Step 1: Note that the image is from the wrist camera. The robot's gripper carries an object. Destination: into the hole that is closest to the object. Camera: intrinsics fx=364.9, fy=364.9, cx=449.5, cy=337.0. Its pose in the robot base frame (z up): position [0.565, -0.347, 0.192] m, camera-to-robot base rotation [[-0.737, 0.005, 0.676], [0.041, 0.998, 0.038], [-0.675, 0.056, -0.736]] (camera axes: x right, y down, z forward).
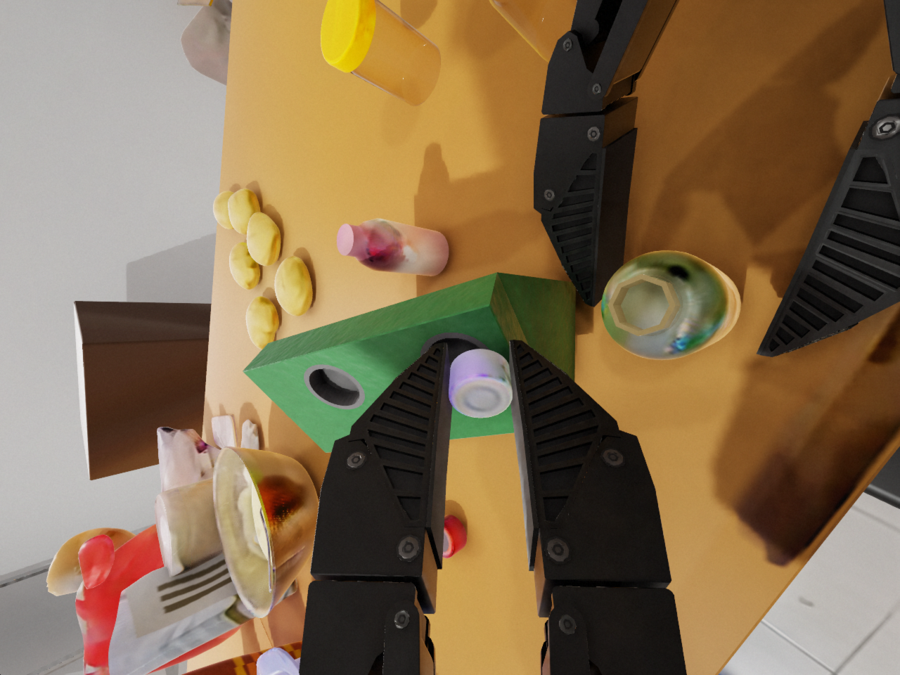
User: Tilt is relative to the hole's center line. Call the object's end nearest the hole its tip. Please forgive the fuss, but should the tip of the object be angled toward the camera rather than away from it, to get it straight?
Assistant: Yes
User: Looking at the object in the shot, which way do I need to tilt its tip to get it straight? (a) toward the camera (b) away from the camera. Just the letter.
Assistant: a
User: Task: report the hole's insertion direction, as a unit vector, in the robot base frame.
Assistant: [0.35, -0.59, -0.73]
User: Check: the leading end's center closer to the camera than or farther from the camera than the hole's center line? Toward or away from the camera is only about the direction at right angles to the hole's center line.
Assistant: closer
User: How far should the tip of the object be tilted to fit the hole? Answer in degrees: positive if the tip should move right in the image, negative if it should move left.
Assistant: +9.3°
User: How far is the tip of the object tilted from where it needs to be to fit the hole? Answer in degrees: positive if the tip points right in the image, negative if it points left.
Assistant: -9.3°
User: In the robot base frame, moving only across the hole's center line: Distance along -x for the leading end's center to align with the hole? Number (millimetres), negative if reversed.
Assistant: -8.1
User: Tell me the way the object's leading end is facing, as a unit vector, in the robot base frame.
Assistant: [0.49, -0.59, -0.64]
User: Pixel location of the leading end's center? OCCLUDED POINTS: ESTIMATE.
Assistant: (479, 369)
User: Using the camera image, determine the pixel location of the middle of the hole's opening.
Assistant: (457, 362)
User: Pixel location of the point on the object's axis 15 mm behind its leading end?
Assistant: (480, 398)
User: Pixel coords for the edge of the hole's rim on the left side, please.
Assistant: (426, 354)
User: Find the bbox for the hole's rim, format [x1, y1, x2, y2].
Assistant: [426, 338, 489, 385]
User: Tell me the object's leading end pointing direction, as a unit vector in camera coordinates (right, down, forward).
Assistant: [0.05, -0.62, 0.78]
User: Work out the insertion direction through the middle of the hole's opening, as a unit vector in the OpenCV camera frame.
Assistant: [0.21, -0.63, 0.75]
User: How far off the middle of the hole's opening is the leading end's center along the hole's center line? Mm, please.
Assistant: 2.6 mm
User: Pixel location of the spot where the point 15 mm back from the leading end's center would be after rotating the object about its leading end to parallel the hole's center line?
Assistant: (473, 398)
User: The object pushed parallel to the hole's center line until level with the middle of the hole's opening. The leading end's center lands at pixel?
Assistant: (480, 365)
